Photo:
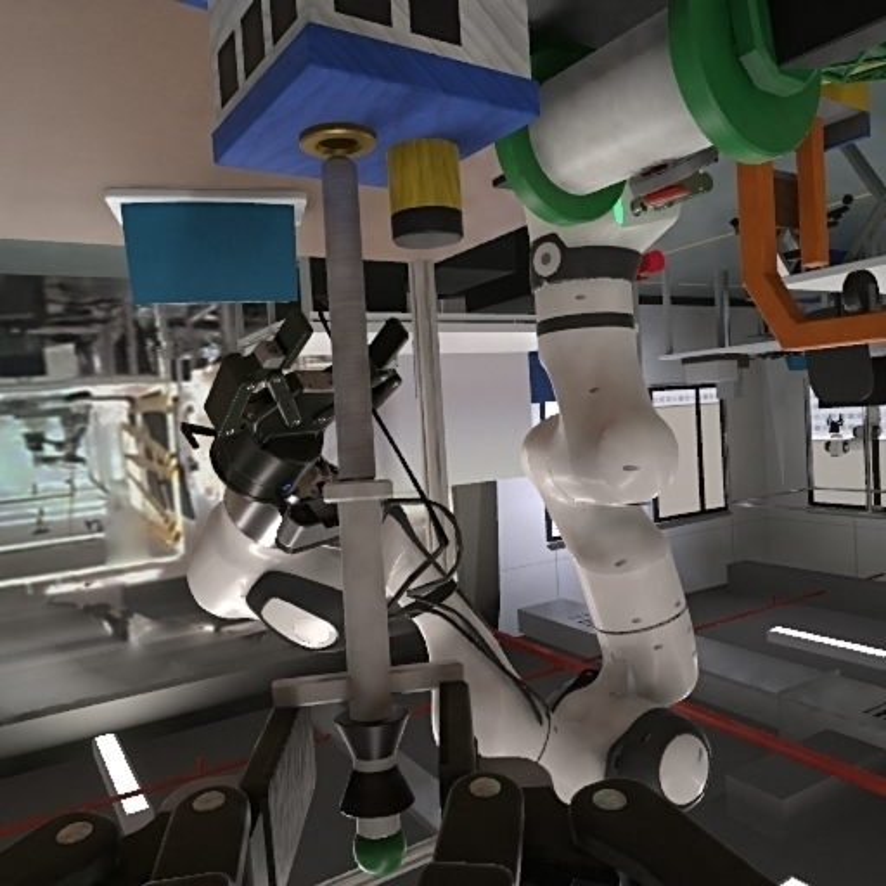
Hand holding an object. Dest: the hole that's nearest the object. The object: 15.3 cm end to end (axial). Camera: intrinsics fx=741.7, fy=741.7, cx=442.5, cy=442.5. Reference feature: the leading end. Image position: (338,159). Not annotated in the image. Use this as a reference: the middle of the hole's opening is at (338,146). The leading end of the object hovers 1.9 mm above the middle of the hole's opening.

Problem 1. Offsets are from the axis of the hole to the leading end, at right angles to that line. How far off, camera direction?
2.4 mm too far from the camera.
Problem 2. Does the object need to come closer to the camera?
Yes.
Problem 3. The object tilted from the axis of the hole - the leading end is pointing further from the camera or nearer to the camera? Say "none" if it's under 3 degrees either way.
further
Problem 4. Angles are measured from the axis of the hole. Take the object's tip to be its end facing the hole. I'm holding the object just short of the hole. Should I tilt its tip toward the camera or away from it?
Toward the camera.
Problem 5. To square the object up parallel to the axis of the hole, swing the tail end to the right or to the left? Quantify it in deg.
right, 0.5 degrees
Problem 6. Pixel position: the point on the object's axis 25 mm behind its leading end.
(345,268)
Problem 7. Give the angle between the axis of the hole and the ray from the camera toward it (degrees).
70.1 degrees
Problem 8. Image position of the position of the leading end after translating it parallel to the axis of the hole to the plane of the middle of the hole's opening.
(337,150)
